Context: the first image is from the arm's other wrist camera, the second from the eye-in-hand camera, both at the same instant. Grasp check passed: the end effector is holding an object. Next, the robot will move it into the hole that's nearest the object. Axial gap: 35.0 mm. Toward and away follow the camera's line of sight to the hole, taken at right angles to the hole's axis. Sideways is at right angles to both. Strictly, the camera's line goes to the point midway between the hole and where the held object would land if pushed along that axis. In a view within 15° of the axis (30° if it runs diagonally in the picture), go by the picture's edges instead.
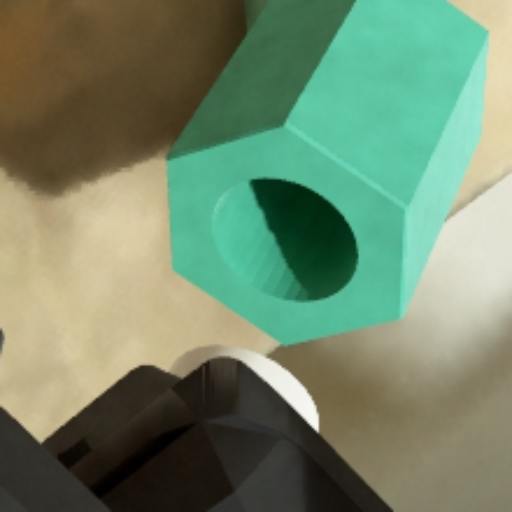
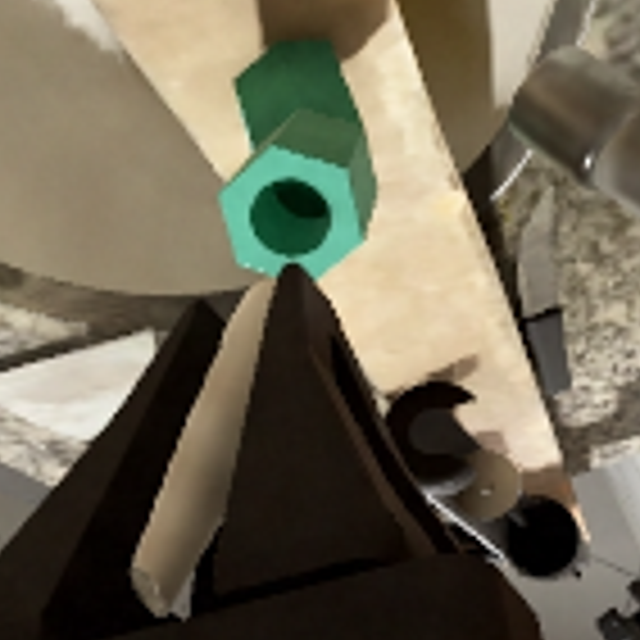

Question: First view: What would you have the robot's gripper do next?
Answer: Shift the object 4.3 mm left and 8.8 mm farther from the camera. Then guide it straight in.
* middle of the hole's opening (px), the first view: [284, 241]
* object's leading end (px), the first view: [241, 406]
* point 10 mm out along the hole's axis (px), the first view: [256, 292]
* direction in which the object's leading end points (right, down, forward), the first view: [0.28, -0.60, 0.75]
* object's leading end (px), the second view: [282, 318]
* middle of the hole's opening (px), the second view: [290, 218]
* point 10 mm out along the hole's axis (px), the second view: [282, 232]
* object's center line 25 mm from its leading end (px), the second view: [254, 376]
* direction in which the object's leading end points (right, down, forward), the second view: [0.23, -0.34, 0.91]
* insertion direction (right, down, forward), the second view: [0.22, -0.36, 0.91]
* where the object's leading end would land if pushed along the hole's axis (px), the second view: [309, 255]
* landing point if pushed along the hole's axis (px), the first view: [341, 209]
